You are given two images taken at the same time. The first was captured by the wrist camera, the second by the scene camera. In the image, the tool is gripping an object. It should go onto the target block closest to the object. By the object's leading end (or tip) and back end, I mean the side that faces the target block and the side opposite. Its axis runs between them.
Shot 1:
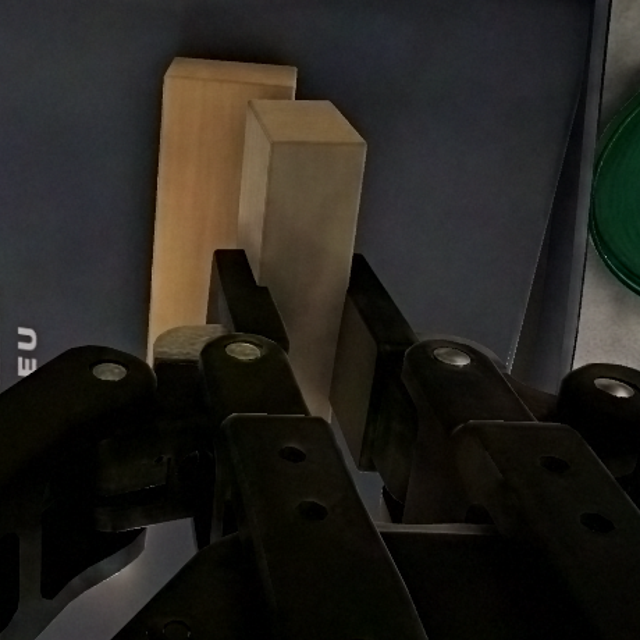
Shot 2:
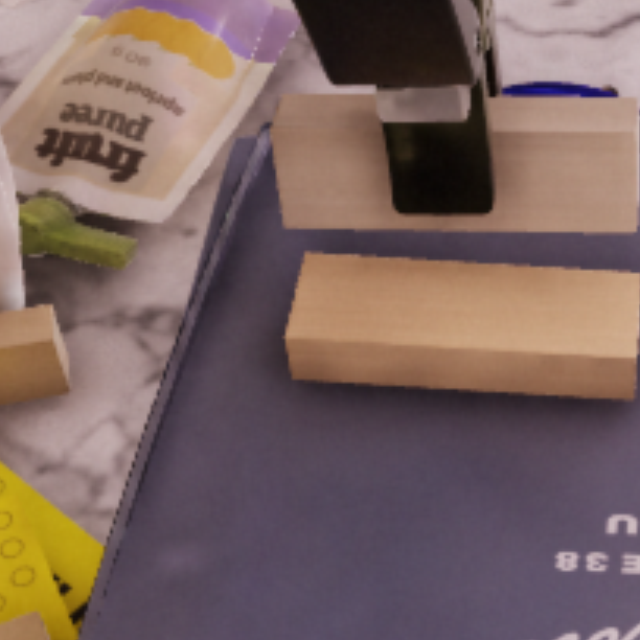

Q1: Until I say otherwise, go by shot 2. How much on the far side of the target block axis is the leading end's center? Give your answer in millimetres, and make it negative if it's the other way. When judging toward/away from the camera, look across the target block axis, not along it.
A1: 12.5

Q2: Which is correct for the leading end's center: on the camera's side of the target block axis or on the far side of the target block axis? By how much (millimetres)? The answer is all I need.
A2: Far side, 12.5 mm

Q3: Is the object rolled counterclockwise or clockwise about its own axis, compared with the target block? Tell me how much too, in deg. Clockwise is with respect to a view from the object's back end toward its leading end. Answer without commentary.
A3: Counterclockwise, 1 degree

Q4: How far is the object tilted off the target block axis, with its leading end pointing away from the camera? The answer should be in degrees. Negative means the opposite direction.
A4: -12

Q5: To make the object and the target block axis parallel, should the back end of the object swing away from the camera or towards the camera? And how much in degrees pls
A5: Towards, 12 degrees
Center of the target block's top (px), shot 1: (212, 255)
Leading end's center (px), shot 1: (270, 292)
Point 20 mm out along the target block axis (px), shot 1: (202, 302)
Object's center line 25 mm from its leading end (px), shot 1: (295, 359)
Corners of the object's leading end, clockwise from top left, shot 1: (247, 98), (331, 99), (290, 457), (218, 455)
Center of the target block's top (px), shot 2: (467, 303)
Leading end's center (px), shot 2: (463, 212)
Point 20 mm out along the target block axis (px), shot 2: (463, 240)
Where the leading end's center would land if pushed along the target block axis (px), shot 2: (466, 261)
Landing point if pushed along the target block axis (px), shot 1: (273, 256)

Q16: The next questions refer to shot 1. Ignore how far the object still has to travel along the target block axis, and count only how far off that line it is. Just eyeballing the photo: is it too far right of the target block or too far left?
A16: It's too far right.

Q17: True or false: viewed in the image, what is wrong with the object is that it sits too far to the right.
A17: True
